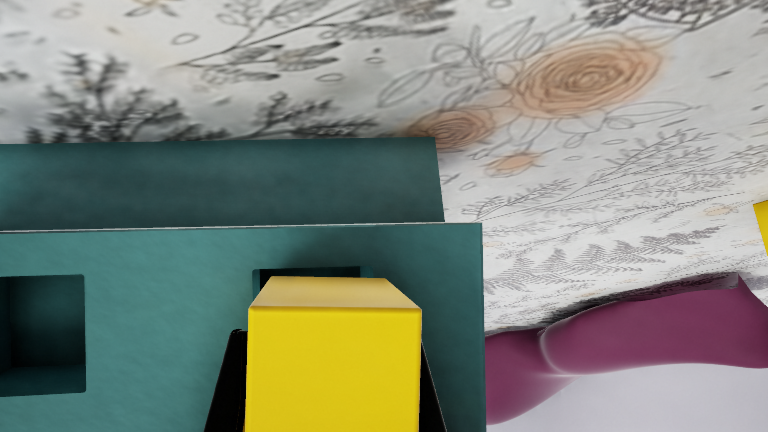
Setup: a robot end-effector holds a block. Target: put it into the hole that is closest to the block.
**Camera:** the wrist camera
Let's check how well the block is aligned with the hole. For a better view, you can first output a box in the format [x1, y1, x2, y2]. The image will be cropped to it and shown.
[210, 142, 500, 432]
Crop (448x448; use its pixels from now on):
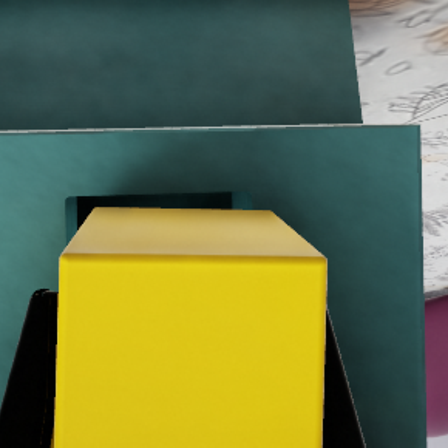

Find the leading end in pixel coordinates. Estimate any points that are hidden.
(181, 291)

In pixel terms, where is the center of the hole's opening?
(161, 281)

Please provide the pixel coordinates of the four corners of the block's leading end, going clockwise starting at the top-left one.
(93, 206), (272, 209), (267, 374), (88, 374)

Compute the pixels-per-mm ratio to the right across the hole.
6.8

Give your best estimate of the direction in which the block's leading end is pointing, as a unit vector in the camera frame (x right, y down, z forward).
[-0.11, 0.00, 0.99]

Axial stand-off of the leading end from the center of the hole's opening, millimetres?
Can't tell exactly when looking along the axis: probably 0 to 13 mm. A look from the side would settle it.

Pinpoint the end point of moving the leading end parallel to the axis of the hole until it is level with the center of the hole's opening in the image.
(180, 289)

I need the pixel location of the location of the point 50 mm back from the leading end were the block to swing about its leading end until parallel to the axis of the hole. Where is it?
(207, 377)

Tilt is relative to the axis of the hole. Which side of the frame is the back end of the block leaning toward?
Left

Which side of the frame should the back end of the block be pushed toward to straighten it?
Right

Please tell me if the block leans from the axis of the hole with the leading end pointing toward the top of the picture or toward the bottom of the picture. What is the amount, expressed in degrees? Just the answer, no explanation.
0°

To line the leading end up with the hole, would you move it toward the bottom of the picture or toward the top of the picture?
Up

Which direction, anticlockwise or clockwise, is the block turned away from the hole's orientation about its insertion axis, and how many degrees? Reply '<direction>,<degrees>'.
clockwise,3

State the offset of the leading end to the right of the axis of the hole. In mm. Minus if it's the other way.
2.9

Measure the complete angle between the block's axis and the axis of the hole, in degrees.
2°
